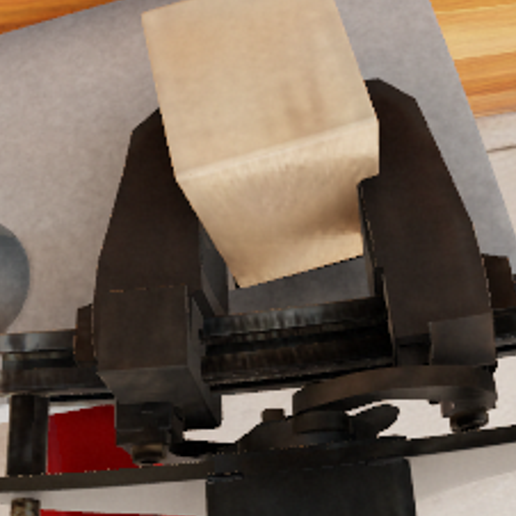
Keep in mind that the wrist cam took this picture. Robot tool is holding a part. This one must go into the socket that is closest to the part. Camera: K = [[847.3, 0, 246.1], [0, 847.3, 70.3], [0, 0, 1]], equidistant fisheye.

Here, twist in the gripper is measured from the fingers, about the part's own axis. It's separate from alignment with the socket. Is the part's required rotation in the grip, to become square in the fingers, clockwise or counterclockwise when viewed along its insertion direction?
Clockwise
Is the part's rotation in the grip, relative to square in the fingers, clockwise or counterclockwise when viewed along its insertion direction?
Counterclockwise
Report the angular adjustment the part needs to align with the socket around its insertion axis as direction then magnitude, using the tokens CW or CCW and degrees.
CW 2
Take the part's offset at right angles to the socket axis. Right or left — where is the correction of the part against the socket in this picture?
Left
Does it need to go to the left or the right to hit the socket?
left
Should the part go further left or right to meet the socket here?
left
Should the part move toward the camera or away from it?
away
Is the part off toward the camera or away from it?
toward
